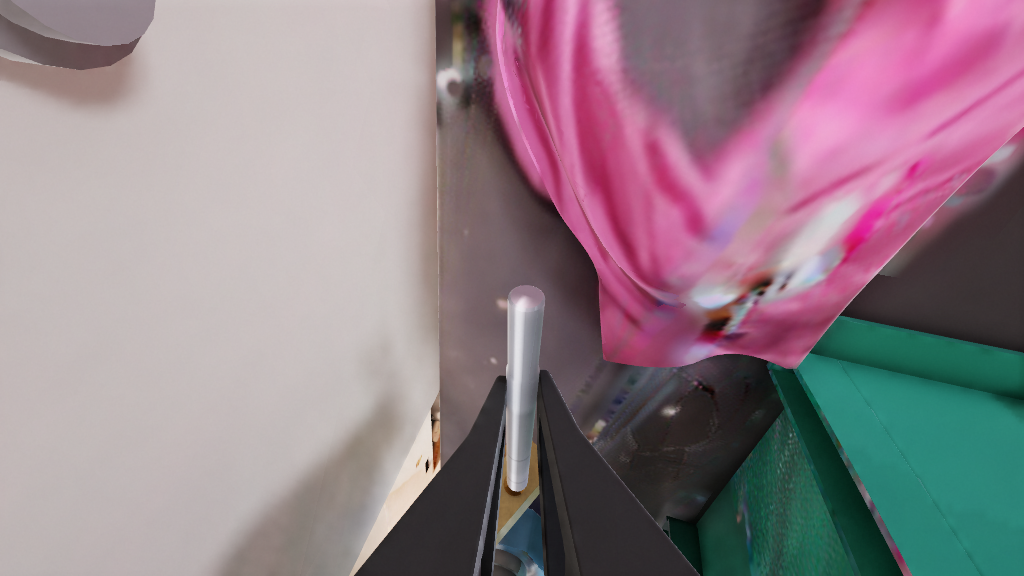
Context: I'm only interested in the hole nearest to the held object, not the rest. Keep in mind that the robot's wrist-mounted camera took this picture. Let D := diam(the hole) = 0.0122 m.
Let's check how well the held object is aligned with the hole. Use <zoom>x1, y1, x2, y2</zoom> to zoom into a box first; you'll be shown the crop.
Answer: <zoom>460, 430, 560, 530</zoom>
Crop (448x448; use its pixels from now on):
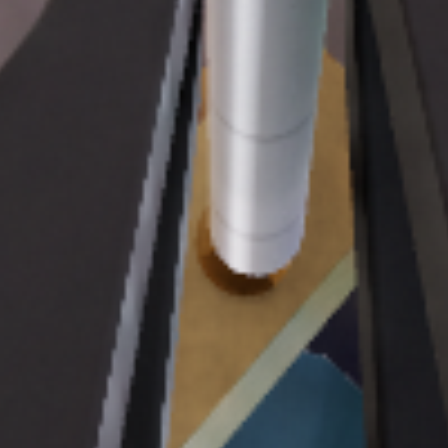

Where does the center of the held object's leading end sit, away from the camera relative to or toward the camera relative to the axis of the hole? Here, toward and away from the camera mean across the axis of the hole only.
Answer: toward

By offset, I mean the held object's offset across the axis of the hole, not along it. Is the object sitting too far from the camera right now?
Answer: No

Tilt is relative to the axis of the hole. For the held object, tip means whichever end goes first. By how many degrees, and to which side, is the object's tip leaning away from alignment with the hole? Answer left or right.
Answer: 4 degrees, right

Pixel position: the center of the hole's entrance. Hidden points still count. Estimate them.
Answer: [244, 241]

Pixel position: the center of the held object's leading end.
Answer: [256, 225]

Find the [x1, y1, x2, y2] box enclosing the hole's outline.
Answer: [195, 189, 292, 295]

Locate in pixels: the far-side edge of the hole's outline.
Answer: [257, 191]

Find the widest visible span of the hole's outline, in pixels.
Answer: 107

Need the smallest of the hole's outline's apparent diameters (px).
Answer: 97

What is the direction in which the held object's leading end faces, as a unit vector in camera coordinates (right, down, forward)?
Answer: [-0.01, 0.71, 0.70]

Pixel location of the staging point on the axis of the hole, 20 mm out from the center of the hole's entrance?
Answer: [258, 185]

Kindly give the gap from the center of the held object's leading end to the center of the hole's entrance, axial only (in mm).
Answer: 15.6

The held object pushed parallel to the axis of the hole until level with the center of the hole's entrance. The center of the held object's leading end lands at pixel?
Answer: [245, 268]

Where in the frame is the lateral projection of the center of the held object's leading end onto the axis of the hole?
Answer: [255, 198]
